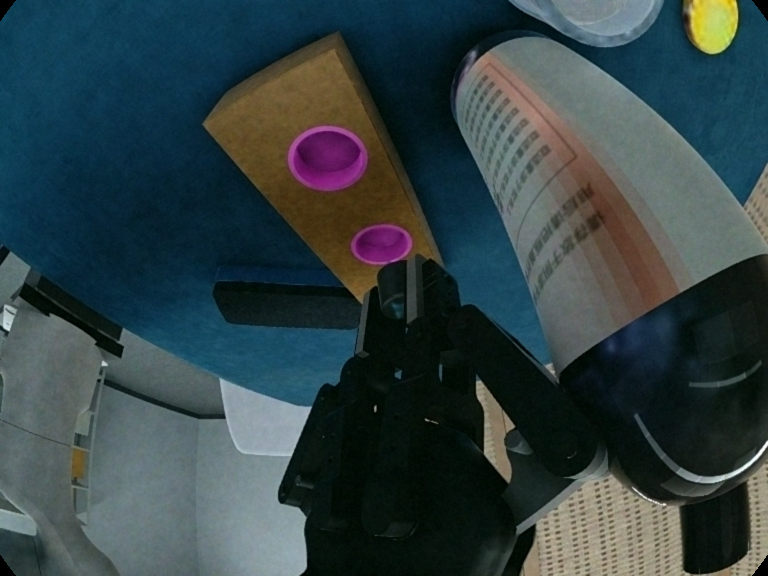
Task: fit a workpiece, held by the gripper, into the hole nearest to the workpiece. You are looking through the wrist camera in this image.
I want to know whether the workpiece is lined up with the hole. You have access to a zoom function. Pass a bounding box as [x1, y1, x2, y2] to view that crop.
[340, 190, 490, 340]
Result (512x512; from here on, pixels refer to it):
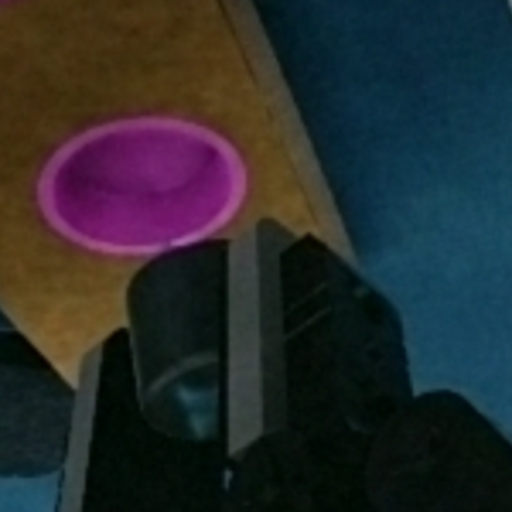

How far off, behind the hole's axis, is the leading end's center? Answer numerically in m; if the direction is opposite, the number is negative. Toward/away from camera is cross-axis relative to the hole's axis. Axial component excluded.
-0.0029

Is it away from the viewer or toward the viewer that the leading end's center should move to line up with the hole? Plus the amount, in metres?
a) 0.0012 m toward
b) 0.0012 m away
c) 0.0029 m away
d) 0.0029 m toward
c

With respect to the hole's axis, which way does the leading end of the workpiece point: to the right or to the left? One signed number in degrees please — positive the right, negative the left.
-3

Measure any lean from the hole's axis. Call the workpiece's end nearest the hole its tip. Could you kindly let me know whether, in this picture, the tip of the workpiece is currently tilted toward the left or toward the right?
The tip is tilted toward the left.

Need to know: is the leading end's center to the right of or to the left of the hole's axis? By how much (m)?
right, 0.0073 m

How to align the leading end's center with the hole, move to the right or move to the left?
left

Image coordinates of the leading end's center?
[204, 290]

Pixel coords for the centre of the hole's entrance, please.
[142, 190]

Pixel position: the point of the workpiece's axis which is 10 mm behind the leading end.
[216, 350]

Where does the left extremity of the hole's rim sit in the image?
[53, 201]

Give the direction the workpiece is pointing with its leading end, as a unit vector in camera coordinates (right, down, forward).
[-0.13, -0.82, 0.56]

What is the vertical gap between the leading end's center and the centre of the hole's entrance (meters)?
0.0217 m

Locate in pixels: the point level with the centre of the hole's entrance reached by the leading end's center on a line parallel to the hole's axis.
[189, 172]

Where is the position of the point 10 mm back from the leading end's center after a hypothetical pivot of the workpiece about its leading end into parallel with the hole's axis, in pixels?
[212, 351]

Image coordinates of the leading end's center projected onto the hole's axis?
[153, 308]
